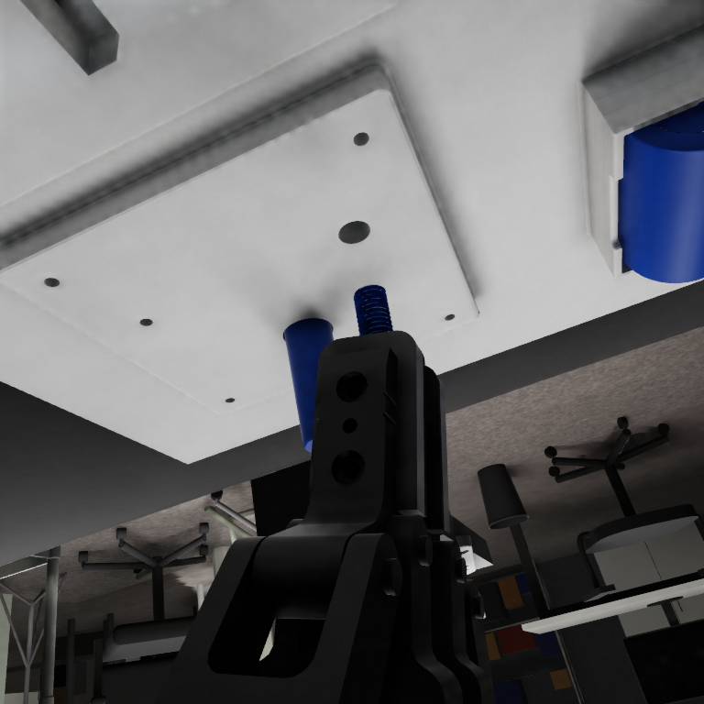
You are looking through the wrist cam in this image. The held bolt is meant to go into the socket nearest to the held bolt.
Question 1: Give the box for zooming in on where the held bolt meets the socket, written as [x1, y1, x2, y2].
[220, 110, 460, 350]
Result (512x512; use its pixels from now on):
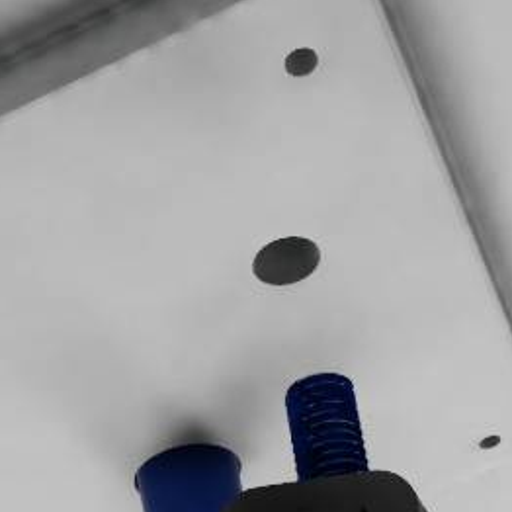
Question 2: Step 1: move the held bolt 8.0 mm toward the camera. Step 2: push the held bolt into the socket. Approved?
No. That move goes the wrong way. Swing the held bolt's rear end 4° right, pivoting on its leading end. Move the held bolt 8.0 mm away from the camera. Then slide it straight in.
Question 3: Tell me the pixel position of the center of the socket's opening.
x=286, y=261
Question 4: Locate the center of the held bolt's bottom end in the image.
x=318, y=390
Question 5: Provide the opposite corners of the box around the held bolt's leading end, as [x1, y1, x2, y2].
[283, 369, 353, 410]
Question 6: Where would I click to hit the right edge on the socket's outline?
x=320, y=252
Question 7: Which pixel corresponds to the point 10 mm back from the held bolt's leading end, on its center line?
x=331, y=464
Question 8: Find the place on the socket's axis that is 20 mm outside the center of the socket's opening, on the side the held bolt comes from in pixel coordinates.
x=319, y=383
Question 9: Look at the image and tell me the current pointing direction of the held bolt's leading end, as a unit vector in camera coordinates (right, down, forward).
[-0.13, -0.87, 0.48]
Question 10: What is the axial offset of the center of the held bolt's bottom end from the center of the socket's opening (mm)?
26.6
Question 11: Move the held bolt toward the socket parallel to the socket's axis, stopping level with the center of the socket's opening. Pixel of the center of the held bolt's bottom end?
x=273, y=221
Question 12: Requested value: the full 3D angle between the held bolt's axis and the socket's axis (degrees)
4
